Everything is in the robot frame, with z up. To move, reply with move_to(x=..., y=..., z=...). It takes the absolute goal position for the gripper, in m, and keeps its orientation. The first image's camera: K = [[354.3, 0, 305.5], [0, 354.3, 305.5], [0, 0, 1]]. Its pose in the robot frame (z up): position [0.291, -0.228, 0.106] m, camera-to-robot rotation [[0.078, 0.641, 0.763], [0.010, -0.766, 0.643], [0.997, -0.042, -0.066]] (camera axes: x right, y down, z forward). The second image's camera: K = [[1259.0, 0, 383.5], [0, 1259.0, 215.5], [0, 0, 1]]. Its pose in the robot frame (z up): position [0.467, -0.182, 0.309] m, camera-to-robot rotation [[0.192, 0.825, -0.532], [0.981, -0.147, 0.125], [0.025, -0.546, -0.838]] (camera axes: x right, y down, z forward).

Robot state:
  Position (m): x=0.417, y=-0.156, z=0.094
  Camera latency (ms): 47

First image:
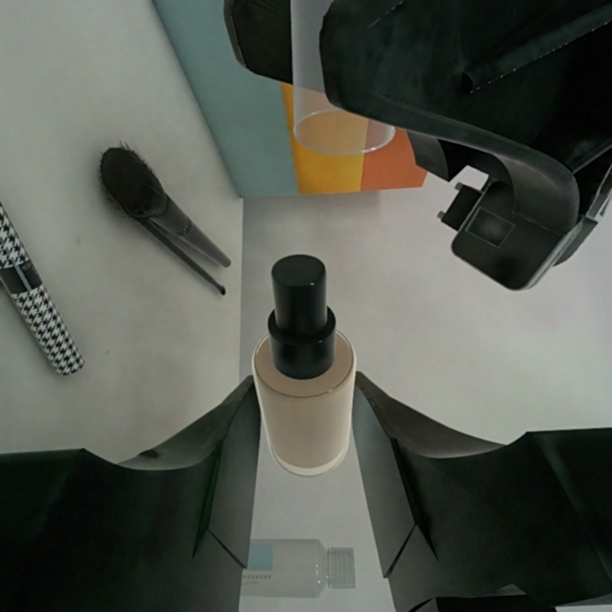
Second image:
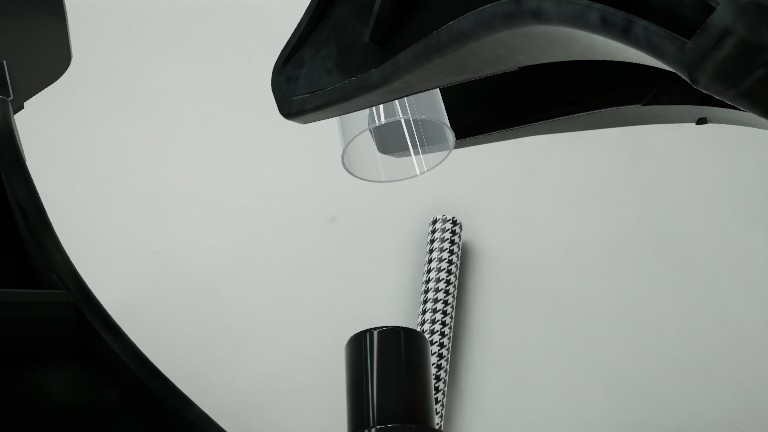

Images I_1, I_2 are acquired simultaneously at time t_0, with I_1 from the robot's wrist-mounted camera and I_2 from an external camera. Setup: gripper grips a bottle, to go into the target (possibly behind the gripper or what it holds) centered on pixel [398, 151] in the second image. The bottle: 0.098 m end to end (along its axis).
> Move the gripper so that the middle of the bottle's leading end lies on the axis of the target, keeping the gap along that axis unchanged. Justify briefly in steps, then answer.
Now at x=0.417, y=-0.156, z=0.094
Move by x=0.001, y=0.009, z=0.011
x: 0.417 + 0.001 = 0.418
y: -0.156 + 0.009 = -0.147
z: 0.094 + 0.011 = 0.105
So: move_to(x=0.418, y=-0.147, z=0.105)
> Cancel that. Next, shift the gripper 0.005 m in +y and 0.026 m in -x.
move_to(x=0.391, y=-0.151, z=0.094)
